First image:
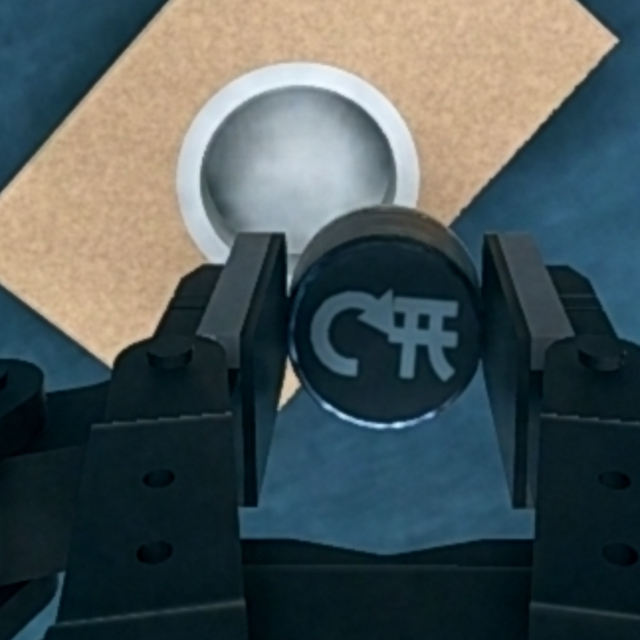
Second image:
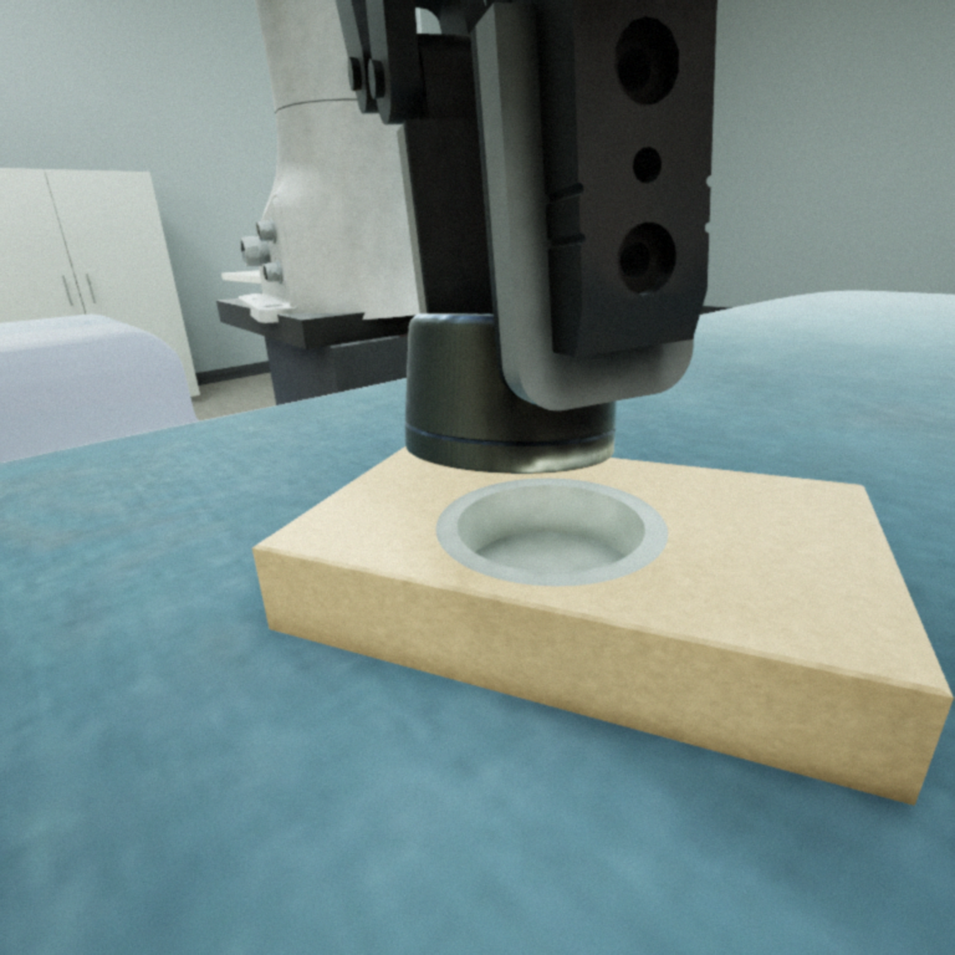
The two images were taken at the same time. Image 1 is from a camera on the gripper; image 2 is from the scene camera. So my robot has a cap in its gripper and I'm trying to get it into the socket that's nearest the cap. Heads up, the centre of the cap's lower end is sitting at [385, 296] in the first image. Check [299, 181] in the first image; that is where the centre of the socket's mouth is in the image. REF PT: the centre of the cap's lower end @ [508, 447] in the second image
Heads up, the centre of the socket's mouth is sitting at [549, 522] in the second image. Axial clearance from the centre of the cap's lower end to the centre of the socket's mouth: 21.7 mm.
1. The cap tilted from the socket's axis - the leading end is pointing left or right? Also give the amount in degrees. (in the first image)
5.1 degrees right

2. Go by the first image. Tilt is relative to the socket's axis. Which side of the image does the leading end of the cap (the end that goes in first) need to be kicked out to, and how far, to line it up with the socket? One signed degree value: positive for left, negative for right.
5.1°

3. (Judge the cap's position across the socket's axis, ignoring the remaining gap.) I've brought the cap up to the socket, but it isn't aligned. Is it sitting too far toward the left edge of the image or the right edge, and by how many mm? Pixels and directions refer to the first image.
The right edge, 11.5 mm

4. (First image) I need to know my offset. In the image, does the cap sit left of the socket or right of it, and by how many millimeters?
Right of it, 11.5 mm

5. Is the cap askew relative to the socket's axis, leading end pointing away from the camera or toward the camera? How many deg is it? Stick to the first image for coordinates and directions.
6.1 degrees away

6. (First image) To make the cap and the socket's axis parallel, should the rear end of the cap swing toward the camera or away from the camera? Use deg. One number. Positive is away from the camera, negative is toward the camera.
+6.1

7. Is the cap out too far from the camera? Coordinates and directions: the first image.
Yes
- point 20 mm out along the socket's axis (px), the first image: [300, 216]
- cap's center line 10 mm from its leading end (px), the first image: [384, 316]
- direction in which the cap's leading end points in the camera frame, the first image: [0.02, -0.09, 1.00]
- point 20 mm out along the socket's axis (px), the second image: [550, 422]
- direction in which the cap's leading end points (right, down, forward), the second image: [-0.02, 0.96, 0.27]
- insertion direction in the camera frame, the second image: [0.04, 0.92, 0.39]
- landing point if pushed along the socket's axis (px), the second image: [510, 572]
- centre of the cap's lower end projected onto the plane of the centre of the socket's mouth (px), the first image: [374, 251]

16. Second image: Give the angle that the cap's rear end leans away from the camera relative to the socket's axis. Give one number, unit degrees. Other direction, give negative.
+7.6
